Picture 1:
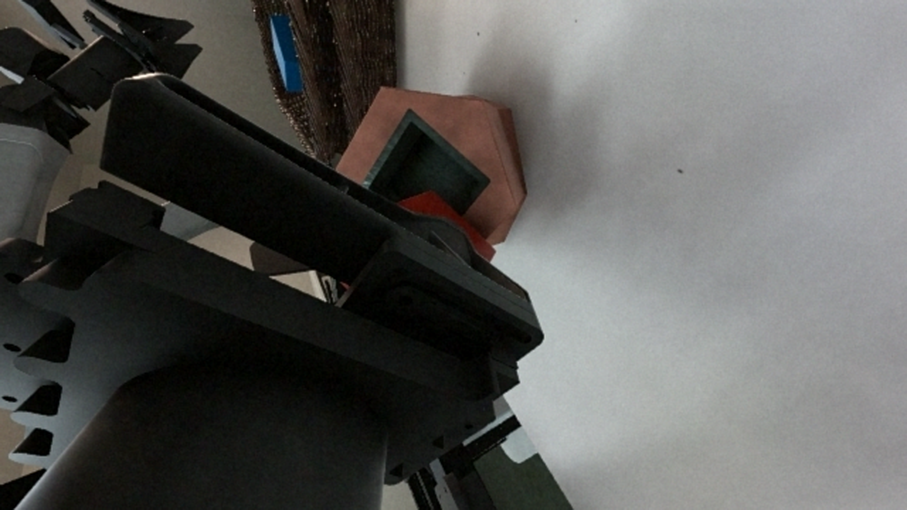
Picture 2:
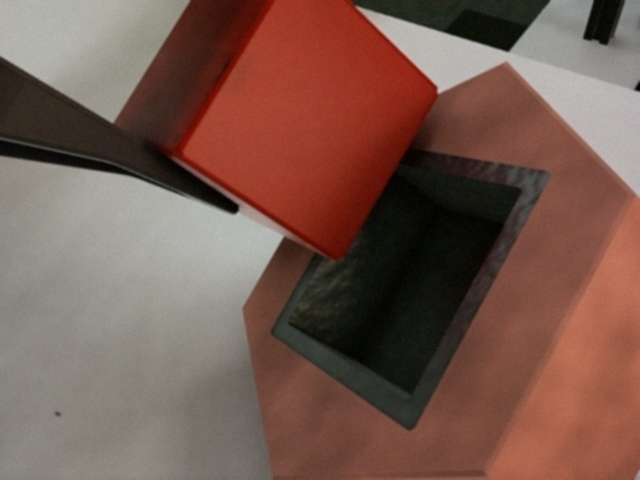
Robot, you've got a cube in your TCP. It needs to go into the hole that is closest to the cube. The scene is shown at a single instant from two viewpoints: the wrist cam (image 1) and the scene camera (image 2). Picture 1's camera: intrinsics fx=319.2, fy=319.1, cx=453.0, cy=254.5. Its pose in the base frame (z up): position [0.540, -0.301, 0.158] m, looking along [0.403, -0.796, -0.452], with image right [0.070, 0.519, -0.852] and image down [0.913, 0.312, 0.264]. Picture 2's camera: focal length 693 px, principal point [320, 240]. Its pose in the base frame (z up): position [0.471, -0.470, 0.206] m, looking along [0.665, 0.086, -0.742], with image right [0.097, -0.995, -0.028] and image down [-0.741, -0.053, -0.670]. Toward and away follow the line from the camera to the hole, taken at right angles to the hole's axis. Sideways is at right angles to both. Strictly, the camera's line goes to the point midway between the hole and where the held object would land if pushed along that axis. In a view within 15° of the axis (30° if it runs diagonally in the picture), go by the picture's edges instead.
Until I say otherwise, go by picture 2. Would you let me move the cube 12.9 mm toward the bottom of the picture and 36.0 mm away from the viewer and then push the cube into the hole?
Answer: No. That move goes the wrong way. Shift the cube 12.9 mm toward the bottom of the picture and 36.0 mm toward the viewer. Then push it straight in.
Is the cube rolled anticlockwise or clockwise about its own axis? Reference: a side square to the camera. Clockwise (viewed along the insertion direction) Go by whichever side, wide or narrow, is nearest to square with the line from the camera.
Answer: Anticlockwise
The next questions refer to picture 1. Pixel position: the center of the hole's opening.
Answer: [419, 186]
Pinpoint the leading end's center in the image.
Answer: [438, 249]
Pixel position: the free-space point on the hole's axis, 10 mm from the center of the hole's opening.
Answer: [412, 188]
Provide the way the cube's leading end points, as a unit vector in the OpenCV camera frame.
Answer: [0.30, -0.31, 0.90]
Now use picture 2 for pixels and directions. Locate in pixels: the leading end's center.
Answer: [337, 161]
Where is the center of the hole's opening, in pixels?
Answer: [391, 263]
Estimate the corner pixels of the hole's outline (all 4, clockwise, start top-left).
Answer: [379, 159], [523, 188], [408, 401], [286, 323]
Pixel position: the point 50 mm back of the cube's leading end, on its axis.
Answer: [193, 50]
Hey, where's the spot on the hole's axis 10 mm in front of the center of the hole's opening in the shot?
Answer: [363, 244]
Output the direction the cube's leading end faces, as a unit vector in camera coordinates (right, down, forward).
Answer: [0.69, 0.46, 0.56]
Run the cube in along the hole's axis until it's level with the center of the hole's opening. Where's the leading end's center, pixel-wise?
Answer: [354, 174]
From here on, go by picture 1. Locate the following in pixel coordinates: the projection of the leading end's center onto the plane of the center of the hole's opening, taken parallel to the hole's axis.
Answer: [441, 246]
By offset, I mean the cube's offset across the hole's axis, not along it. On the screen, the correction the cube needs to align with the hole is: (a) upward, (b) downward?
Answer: (a) upward
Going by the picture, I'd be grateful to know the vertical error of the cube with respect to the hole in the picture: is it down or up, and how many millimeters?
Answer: Down, 37.6 mm
